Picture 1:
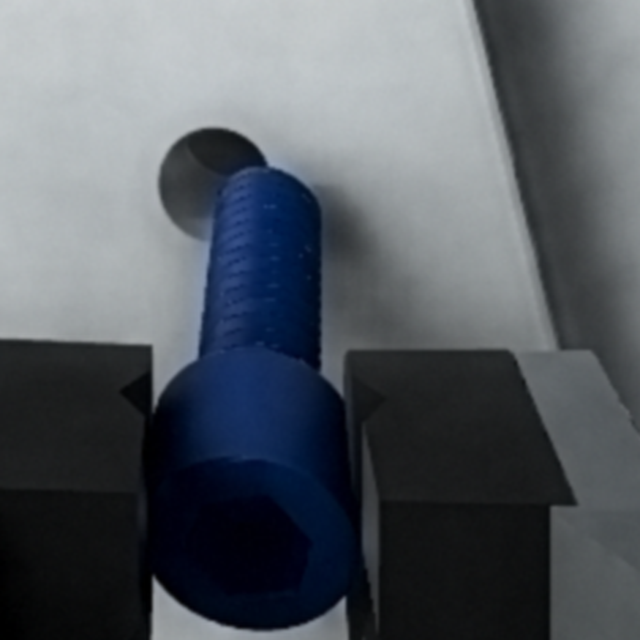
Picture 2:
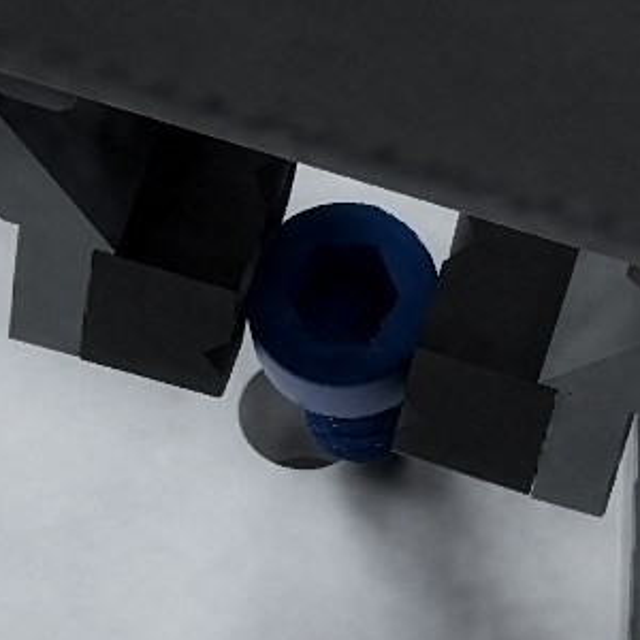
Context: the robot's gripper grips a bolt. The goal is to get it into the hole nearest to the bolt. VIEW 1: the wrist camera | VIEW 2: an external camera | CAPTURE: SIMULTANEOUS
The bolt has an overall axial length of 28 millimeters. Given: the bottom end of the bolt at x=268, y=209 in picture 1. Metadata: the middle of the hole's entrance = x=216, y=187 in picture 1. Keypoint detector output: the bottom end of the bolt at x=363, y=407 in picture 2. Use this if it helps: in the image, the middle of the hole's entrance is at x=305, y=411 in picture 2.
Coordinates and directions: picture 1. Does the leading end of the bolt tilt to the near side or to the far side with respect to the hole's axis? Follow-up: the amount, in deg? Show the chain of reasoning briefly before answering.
If it were straight, the bolt would be seen about 23° from end-on
It's seen about 38° from end-on
Its rear end leans 38 - 23 = 15° to the far side, so its leading end points to the near side
Final answer: 15° to the near side
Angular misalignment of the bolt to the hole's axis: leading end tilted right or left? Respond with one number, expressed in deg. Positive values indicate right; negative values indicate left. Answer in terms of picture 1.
-4
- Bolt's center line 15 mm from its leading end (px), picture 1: x=258, y=362
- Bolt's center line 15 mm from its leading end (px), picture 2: x=352, y=348
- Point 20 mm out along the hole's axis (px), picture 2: x=305, y=258
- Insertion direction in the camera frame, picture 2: [-0.03, 0.49, 0.87]
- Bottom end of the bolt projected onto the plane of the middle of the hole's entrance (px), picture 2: x=363, y=429
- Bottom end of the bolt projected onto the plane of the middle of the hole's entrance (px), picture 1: x=270, y=193
